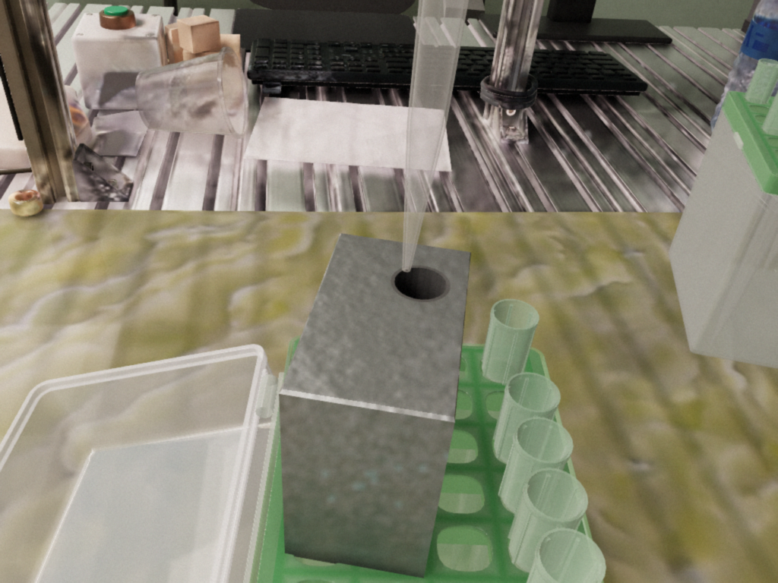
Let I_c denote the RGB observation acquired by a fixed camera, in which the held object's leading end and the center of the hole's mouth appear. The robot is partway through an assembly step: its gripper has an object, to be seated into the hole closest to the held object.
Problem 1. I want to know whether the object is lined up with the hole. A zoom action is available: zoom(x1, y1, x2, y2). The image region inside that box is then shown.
zoom(340, 140, 530, 330)
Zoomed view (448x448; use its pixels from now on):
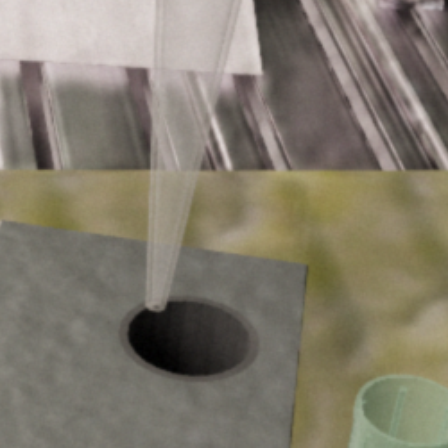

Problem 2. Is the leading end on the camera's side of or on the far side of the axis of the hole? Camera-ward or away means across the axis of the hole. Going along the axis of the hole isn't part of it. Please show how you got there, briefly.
Leading end at x=155, y=306, hole at x=189, y=337
Gap along the axis ≈ 2.4 mm
Pushed straight in, it lands at x=153, y=324
Its miss has a component of 8.2 px away from the camera
Scale that way ≈ 5.81 px/mm
Offset = 8.2 / 5.81 = 1.4 mm
Answer: far side

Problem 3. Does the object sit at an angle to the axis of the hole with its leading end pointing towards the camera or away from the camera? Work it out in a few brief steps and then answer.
Leading end at x=155, y=306
30 mm back along its center line: x=194, y=28
If it were straight, that would be at x=185, y=42
The difference has a component of 16.8 px away from the camera
At about 4.95 px/mm, that's 16.8 / 4.95 = 3.4 mm
Its tail end leans asin(3.4 / 30) = 7° that way, so its leading end points towards the camera
Answer: towards

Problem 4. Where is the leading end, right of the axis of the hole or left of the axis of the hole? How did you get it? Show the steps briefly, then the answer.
Leading end at x=155, y=306, hole at x=189, y=337
Gap along the axis ≈ 2.4 mm
Pushed straight in, it lands at x=153, y=324
Its miss has a component of 36.8 px left
Scale that way ≈ 9.72 px/mm
Offset = 36.8 / 9.72 = 3.8 mm
Answer: left

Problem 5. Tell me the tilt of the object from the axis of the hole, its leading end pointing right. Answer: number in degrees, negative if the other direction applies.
-1

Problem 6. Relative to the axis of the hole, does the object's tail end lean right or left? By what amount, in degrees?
1° right
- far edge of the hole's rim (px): x=192, y=301
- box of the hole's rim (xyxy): [127, 301, 250, 376]
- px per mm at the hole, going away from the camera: 5.9
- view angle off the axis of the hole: 53°
